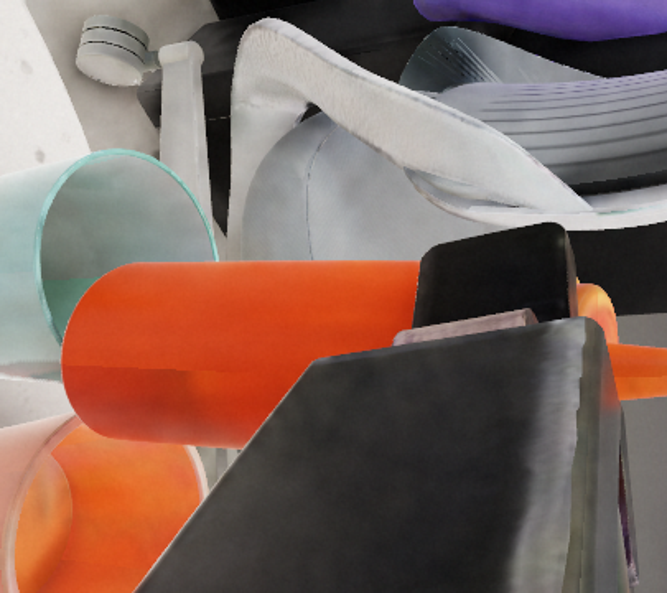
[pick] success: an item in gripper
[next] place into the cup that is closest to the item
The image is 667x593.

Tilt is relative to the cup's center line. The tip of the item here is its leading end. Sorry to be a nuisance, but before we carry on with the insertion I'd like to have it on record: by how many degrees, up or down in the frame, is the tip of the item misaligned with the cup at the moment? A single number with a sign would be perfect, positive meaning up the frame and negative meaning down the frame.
+8°
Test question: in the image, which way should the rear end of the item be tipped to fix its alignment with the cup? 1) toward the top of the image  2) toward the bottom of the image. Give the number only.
1
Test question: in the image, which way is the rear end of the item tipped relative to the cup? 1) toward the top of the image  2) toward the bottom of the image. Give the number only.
2
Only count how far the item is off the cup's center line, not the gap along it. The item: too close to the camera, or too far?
Too close
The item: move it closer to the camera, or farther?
Farther
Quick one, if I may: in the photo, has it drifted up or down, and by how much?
Down, 15.4 mm
